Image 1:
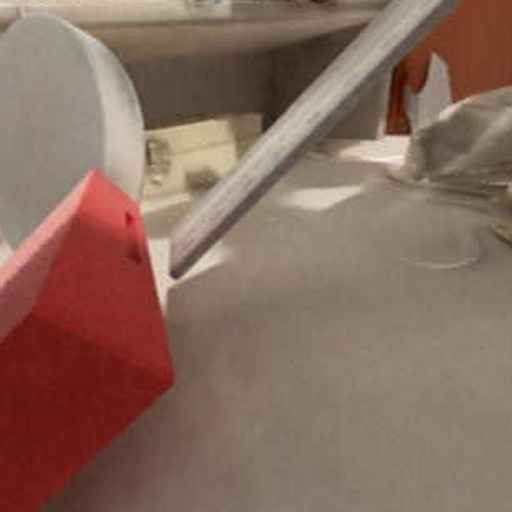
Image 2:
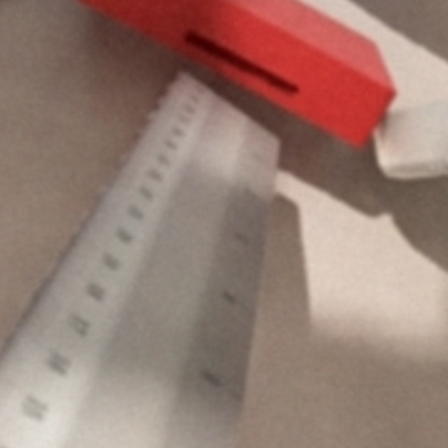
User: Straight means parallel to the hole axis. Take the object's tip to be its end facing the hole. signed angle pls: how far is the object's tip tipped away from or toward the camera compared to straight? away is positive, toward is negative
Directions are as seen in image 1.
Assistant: +5°

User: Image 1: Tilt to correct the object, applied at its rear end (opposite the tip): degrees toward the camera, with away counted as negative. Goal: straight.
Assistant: -5°

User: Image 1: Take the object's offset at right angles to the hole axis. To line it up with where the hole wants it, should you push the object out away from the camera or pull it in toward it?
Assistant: Pull in

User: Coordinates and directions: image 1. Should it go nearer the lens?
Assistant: Yes

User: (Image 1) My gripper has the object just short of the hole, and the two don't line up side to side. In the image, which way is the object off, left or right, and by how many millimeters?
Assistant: Right, 11 mm

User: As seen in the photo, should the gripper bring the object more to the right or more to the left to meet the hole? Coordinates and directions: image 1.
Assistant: It should bring it more to the left.
